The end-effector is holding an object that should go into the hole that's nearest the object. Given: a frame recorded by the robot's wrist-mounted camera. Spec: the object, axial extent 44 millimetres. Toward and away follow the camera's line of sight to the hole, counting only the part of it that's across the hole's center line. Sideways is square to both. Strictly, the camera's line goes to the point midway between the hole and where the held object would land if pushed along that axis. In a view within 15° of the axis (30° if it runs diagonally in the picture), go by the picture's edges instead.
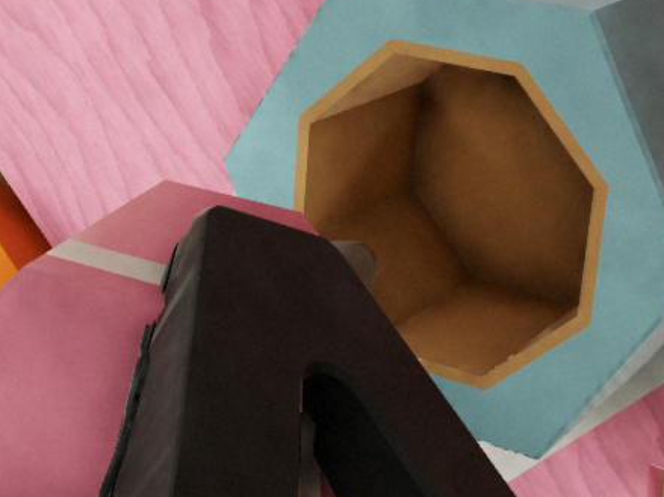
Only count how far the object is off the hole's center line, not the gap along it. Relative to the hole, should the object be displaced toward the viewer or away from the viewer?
Toward the viewer

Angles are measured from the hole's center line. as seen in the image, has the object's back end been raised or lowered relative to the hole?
it's been lowered.

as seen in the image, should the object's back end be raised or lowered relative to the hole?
it should be raised.
